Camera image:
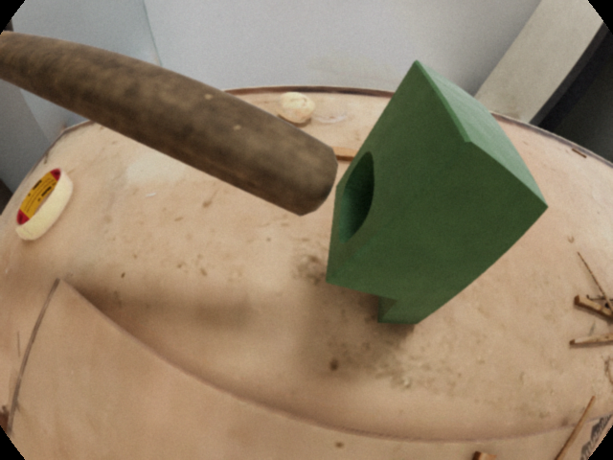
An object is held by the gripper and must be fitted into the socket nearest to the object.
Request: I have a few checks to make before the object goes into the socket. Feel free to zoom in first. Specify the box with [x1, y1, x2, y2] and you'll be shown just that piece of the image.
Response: [90, 0, 470, 380]
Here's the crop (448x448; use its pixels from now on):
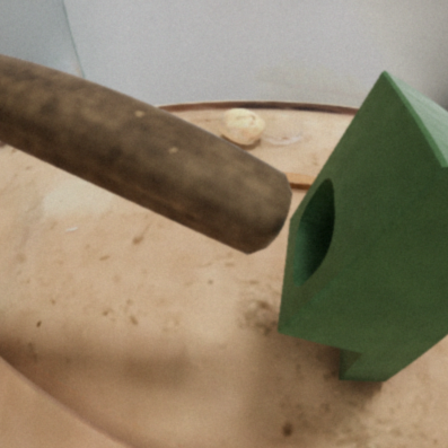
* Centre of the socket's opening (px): (312, 230)
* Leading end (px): (277, 218)
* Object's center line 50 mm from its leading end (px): (106, 136)
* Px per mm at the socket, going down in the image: 3.7
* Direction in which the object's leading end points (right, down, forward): [0.87, 0.41, 0.27]
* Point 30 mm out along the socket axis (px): (205, 193)
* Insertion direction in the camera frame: [0.94, 0.30, 0.18]
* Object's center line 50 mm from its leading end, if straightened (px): (100, 163)
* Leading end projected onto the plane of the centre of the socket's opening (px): (311, 230)
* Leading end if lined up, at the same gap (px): (277, 217)
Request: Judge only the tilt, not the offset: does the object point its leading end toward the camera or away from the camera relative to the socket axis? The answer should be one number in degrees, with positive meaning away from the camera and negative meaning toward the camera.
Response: 4
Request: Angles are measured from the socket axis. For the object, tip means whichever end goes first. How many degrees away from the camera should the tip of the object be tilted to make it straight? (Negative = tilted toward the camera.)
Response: -4°
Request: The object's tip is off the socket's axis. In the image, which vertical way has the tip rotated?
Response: Down
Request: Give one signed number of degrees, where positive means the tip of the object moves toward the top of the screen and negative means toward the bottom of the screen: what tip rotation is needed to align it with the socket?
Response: 8
